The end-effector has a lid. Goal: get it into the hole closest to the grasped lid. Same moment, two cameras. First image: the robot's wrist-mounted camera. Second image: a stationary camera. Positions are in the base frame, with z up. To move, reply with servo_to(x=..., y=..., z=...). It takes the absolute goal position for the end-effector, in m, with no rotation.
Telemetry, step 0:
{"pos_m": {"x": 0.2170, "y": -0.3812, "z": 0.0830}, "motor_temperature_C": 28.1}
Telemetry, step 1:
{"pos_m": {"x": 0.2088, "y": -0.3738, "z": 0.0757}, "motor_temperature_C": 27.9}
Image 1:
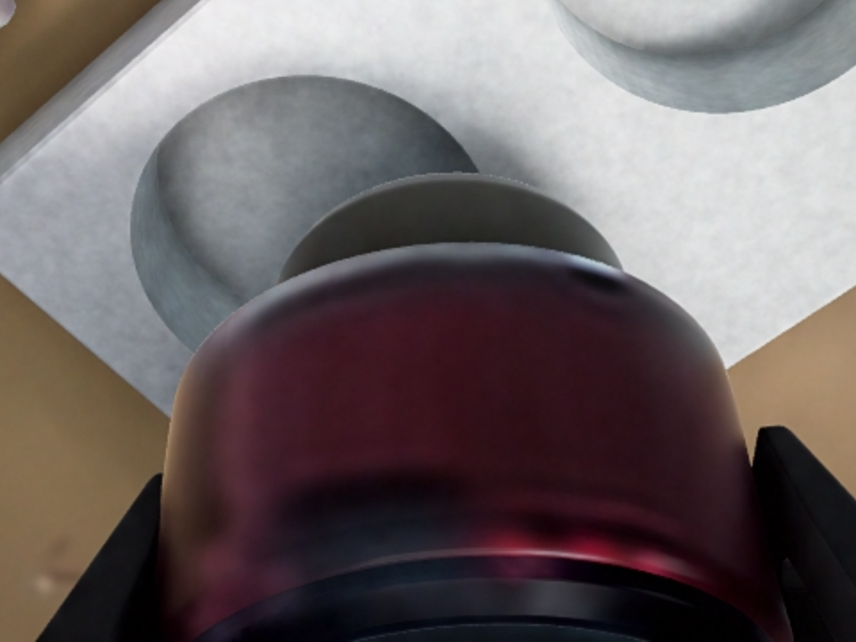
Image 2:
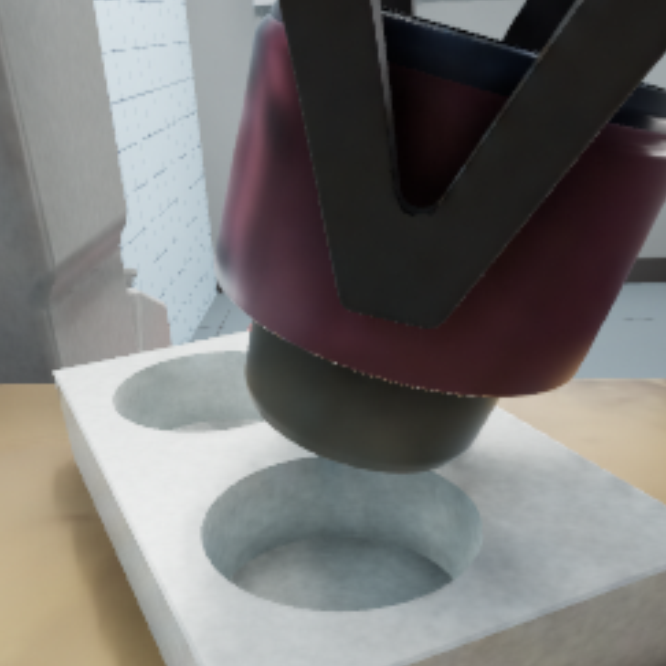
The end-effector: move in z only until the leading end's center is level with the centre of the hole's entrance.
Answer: servo_to(x=0.2088, y=-0.3738, z=0.0618)
